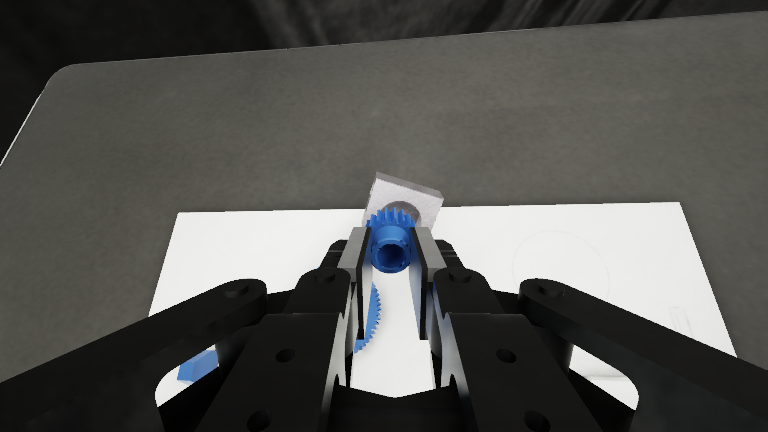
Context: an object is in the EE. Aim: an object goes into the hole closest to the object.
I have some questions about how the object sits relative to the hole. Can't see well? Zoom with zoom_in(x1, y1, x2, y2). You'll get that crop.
zoom_in(330, 140, 480, 290)
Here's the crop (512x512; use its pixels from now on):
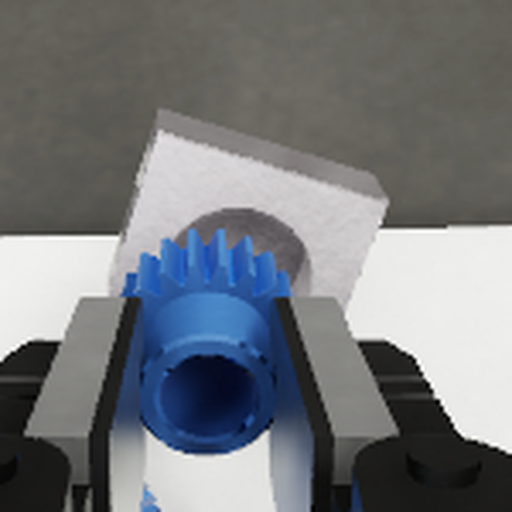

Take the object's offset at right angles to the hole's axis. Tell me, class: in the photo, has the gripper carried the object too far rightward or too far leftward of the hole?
It has carried it too far leftward.

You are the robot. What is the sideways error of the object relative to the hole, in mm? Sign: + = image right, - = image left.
-4.5 mm

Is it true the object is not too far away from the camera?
Yes

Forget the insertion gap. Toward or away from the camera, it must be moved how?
Away from the camera

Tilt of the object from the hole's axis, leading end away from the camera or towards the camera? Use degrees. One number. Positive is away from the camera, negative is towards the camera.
-4.1

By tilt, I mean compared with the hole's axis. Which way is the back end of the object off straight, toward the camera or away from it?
Away from the camera, by 4.1°.

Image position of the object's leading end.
[206, 310]

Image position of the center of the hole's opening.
[236, 279]

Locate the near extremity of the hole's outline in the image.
[230, 207]

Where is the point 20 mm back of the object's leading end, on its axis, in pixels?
[208, 397]

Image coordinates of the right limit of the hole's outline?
[312, 273]

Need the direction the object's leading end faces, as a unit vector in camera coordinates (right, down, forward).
[0.01, -0.42, 0.91]

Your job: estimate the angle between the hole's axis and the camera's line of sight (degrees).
22.2°

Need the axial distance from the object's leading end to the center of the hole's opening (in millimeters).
28.1 mm

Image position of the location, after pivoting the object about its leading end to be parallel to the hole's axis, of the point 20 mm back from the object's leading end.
[209, 385]

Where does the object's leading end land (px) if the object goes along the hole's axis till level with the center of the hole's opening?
[203, 235]
